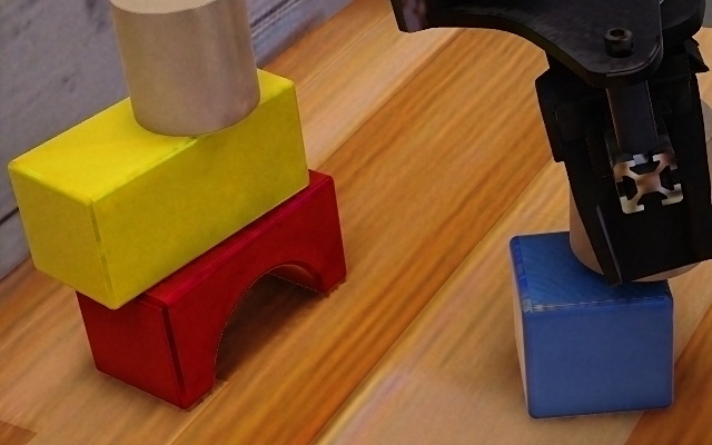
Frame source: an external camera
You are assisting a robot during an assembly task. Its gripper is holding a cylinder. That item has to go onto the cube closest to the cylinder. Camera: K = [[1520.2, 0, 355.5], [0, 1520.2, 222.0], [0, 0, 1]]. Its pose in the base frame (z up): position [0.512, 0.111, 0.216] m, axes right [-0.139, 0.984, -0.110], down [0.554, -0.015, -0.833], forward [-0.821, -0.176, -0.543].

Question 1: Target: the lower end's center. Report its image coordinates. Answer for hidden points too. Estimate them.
(639, 241)

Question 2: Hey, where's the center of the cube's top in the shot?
(588, 264)

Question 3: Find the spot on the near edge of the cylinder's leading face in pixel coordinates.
(641, 283)

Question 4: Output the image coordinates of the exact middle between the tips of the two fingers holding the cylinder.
(645, 218)

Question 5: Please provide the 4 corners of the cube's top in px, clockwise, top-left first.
(508, 233), (648, 219), (674, 297), (523, 312)

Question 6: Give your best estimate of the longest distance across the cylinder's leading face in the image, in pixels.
141 px

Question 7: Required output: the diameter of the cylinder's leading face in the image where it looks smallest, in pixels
80 px

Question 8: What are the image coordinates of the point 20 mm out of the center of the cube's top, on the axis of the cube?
(585, 183)

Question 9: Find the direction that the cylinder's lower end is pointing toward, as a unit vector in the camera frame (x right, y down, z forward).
[0.09, 0.82, 0.56]

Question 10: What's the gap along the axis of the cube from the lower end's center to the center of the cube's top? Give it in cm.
0.3 cm

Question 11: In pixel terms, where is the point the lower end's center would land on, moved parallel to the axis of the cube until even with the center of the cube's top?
(639, 252)

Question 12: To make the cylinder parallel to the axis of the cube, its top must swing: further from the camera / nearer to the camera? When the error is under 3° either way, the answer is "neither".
neither

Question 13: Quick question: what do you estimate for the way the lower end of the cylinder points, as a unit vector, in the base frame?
[-0.02, -0.03, -1.00]

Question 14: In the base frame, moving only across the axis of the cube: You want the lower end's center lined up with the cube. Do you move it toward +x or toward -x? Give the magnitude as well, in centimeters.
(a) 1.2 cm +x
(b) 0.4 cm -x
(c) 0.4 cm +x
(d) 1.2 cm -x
c

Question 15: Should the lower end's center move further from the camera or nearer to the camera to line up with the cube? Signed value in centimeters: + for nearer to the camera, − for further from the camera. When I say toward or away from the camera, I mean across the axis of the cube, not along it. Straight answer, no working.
0.4

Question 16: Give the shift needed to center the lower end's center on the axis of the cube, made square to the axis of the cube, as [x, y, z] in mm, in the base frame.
[4.0, -10.7, 0.0]

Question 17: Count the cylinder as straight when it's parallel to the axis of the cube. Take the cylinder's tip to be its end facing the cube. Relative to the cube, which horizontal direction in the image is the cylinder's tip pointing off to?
Left

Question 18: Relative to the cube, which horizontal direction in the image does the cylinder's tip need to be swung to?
Right
